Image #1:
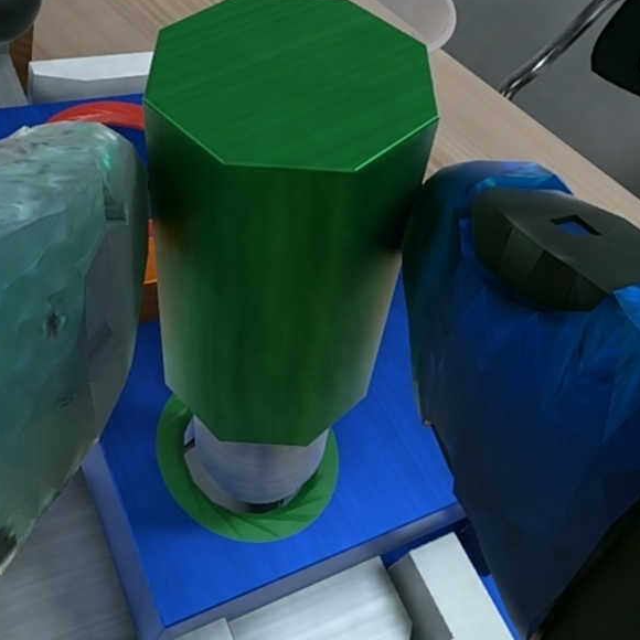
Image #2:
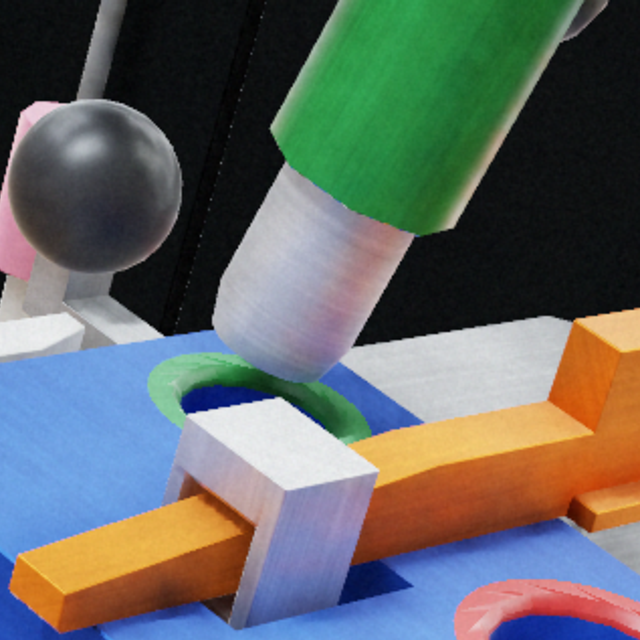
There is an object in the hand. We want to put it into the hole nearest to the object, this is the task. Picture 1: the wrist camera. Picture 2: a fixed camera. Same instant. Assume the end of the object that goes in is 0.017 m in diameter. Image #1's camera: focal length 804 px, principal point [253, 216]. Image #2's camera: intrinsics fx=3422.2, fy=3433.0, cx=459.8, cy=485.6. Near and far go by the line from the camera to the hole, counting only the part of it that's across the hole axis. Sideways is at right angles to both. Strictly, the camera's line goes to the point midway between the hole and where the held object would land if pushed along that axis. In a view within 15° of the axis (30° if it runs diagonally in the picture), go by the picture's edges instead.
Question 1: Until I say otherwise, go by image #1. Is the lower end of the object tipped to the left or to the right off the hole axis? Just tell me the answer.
Right

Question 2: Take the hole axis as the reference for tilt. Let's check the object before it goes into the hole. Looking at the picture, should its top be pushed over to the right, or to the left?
Right

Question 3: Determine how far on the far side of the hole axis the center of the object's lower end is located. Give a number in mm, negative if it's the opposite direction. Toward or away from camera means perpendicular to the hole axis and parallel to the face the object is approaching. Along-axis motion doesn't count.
-3.4

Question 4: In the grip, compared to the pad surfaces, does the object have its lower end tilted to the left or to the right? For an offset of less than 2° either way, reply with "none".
none
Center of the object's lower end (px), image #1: [258, 452]
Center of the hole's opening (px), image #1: [249, 446]
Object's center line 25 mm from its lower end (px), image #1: [267, 348]
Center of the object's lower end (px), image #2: [266, 348]
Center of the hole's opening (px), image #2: [260, 409]
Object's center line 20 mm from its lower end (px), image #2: [346, 205]
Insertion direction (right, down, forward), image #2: [-0.28, 0.86, 0.43]
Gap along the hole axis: 6.1 mm
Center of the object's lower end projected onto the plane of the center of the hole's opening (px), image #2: [253, 394]
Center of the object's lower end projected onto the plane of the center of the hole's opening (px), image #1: [247, 470]

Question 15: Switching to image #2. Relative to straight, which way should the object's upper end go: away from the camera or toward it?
Its upper end should go toward the camera.

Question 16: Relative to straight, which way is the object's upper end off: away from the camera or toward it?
Its upper end is off away from the camera.
